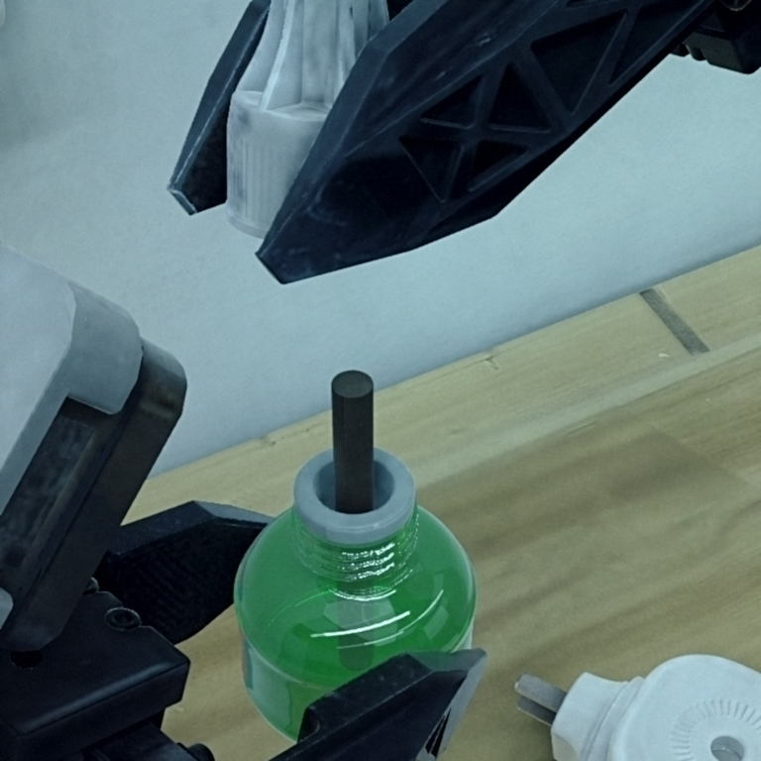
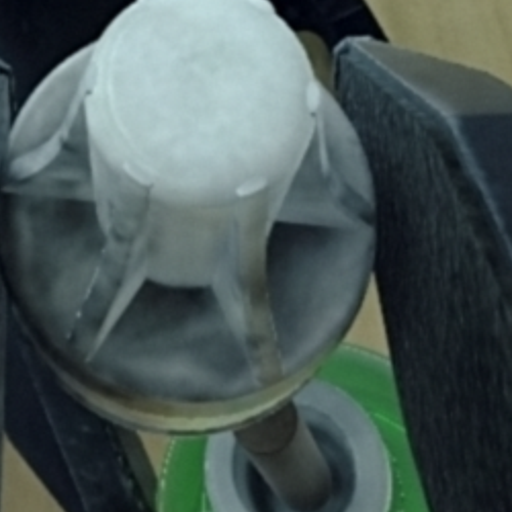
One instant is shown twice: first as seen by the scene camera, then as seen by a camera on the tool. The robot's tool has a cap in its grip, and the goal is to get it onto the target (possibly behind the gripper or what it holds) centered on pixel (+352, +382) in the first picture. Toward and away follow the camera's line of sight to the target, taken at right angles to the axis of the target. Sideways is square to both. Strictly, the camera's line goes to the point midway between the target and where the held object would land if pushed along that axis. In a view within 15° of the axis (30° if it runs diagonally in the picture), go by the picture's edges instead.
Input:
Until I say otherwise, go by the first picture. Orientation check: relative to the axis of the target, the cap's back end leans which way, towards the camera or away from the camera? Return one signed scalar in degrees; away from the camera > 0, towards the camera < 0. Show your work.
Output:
If it were straight, the cap would be seen about 57° from end-on
It's seen about 73° from end-on
Its back end leans 73 - 57 = 16° away from the camera, so its bottom points towards the camera
=> +16

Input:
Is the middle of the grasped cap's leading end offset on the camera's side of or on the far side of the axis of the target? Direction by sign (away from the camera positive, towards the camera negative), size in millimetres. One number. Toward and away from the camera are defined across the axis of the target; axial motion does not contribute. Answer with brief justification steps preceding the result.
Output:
The first picture: bottom at [323, 216], target at [352, 382]
The second picture: bottom at [175, 249], target at [262, 416]
Let g be the gap along the axis, d the offset away from the first picture's camera, and s the offset to the right in the first picture
s ≈ -3.6 mm
In the first picture it looks 23.9 mm out along the axis: 0.76 g + 0.65 d + 0.01 s = 23.9
In the second picture it looks 13.9 mm out along the axis: 0.27 g - 0.75 d - 0.61 s = 13.9
Solving: g = 34.3 mm, d = -3.3 mm
=> -3.3

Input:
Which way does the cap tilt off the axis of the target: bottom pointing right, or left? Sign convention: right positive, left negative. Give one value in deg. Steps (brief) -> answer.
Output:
Bottom at [323, 216]
20 mm back along its center line: [327, 76]
If it were straight, that would be at [318, 90]
The difference has a component of 9.2 px right
At about 7.38 px/mm, that's 9.2 / 7.38 = 1.2 mm
Its back end leans asin(1.2 / 20) = 3° that way, so its bottom points left
=> -3

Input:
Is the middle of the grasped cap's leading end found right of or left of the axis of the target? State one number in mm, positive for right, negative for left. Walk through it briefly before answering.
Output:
Bottom at [323, 216], target at [352, 382]
Gap along the axis ≈ 34.3 mm
Pushed straight on, it lands at [330, 396]
Its miss has a component of 22.2 px left
Scale that way ≈ 6.22 px/mm
Offset = 22.2 / 6.22 = 3.6 mm
=> -3.6
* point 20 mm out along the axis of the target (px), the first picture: [349, 282]
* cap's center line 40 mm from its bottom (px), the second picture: [200, 88]
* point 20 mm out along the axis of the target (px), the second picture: [228, 357]
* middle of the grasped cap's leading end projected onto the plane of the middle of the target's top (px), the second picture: [243, 370]
